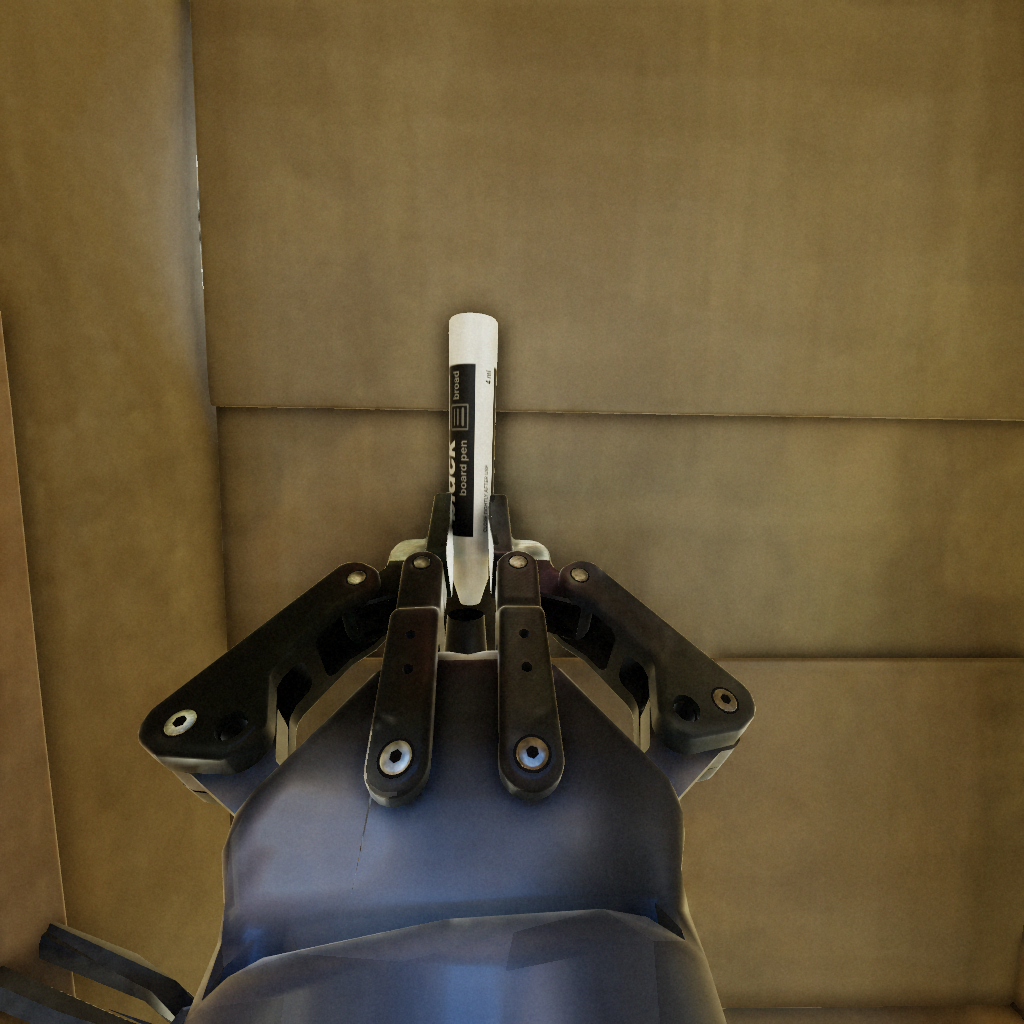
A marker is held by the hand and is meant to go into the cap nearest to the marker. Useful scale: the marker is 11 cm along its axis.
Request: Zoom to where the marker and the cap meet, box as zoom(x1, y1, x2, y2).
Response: zoom(370, 470, 540, 640)
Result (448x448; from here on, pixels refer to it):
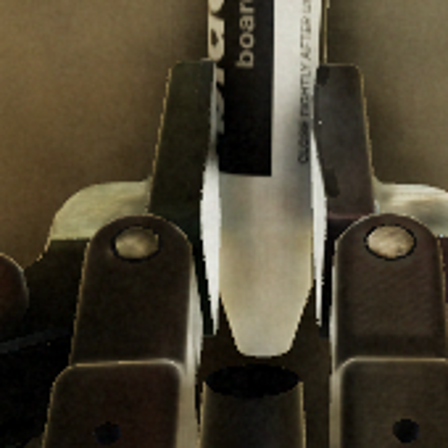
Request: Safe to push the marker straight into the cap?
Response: No. Move the marker 2 mm left and 2 mm to the near side. Then push it straight in.
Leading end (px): (263, 347)
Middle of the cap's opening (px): (252, 382)
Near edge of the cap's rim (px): (252, 399)
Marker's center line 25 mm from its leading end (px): (265, 189)
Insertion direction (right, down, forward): [-0.02, 0.99, 0.10]
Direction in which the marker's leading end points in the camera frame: [-0.02, 0.99, 0.12]
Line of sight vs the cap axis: 70°
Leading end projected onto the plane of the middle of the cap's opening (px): (263, 376)
